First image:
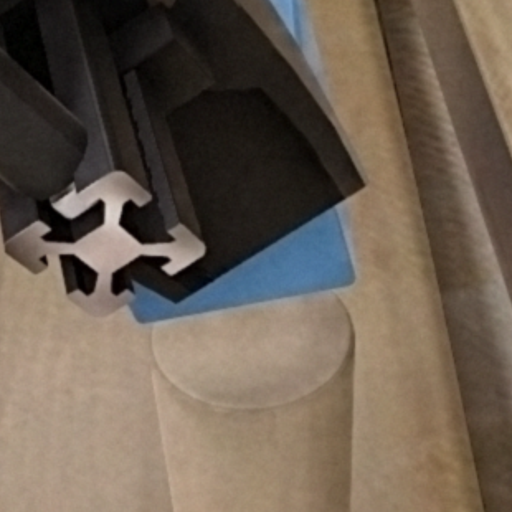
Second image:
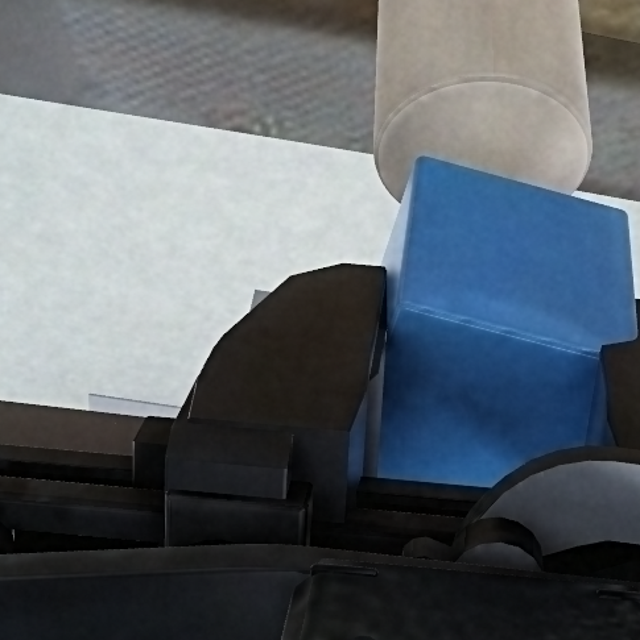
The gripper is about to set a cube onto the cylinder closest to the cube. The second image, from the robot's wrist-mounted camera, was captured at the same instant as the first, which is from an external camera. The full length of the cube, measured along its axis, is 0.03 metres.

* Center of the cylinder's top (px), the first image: (251, 331)
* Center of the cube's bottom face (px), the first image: (242, 225)
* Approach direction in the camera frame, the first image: [0.01, 0.68, 0.73]
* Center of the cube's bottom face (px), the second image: (490, 270)
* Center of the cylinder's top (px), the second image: (482, 160)
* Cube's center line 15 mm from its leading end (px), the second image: (486, 344)
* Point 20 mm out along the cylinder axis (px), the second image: (486, 273)
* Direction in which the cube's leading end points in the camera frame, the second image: [0.08, -0.60, 0.79]
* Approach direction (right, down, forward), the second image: [0.01, -0.77, 0.63]
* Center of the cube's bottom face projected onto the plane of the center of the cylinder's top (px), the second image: (486, 160)
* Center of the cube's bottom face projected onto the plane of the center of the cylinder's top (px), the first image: (249, 329)
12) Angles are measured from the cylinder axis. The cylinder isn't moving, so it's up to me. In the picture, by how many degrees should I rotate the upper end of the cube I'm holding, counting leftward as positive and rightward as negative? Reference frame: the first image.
-12°
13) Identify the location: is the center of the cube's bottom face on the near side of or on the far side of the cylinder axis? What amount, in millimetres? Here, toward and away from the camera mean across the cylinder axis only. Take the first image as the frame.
Far side, 0.5 mm
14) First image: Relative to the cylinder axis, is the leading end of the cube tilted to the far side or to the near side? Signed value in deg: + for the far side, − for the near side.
+7
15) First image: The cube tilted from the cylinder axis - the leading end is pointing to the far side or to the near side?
Far side
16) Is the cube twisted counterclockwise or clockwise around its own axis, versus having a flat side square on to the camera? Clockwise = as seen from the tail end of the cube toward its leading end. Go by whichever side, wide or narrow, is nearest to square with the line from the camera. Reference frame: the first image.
Clockwise
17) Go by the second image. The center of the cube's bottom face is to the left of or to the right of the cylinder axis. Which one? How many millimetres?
Right, 0.5 mm
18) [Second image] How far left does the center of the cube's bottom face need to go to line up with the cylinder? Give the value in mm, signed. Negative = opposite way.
+0.5
